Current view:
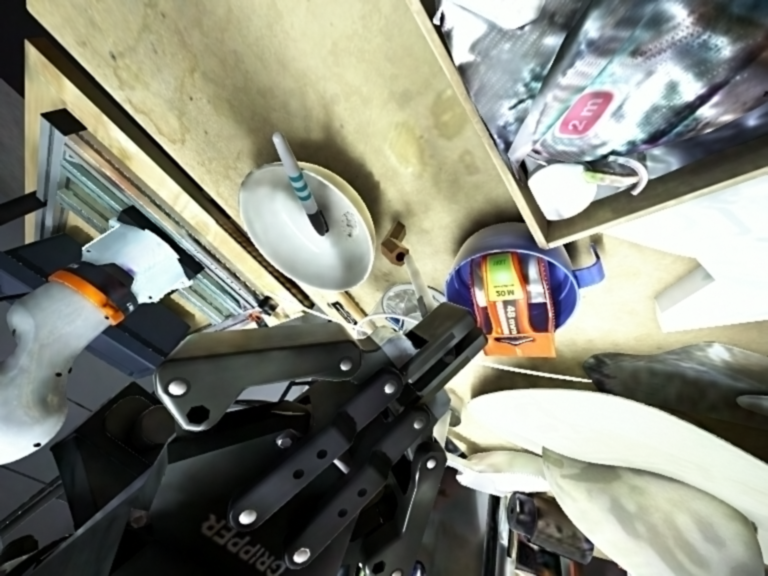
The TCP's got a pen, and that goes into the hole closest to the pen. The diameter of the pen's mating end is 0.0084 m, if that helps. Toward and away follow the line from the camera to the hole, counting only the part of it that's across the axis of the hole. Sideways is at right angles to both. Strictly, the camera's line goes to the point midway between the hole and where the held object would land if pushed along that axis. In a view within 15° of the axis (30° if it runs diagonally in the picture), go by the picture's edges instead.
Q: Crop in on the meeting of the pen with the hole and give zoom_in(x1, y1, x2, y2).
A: zoom_in(350, 210, 450, 310)
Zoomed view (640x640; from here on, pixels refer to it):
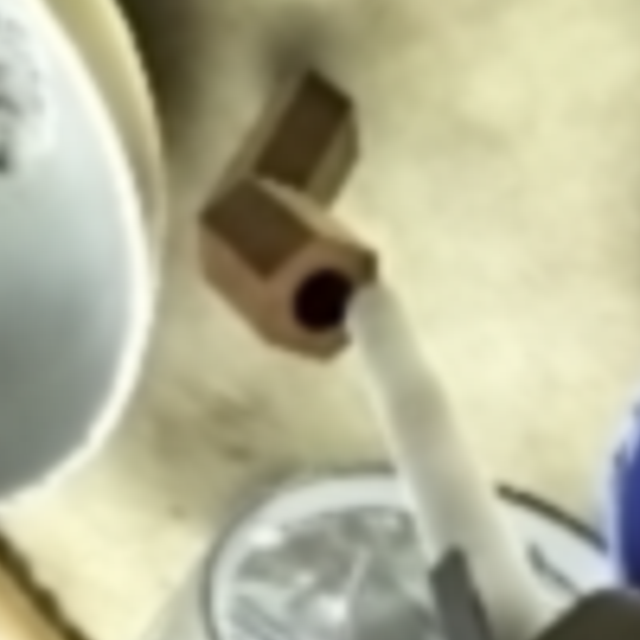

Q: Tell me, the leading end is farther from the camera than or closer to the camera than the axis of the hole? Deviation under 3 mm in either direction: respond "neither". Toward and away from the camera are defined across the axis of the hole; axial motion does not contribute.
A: neither

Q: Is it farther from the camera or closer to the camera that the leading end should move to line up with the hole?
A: Closer

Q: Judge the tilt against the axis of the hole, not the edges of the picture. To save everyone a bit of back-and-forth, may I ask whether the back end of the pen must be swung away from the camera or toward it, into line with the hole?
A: Away

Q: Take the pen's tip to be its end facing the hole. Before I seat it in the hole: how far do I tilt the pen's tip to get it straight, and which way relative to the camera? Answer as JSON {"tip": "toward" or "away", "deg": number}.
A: {"tip": "toward", "deg": 18}
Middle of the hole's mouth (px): (323, 300)
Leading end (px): (376, 313)
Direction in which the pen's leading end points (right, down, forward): [-0.03, -0.37, 0.93]
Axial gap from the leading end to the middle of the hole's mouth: 8.9 mm
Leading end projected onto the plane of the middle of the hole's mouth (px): (349, 290)
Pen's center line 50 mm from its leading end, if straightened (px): (562, 478)
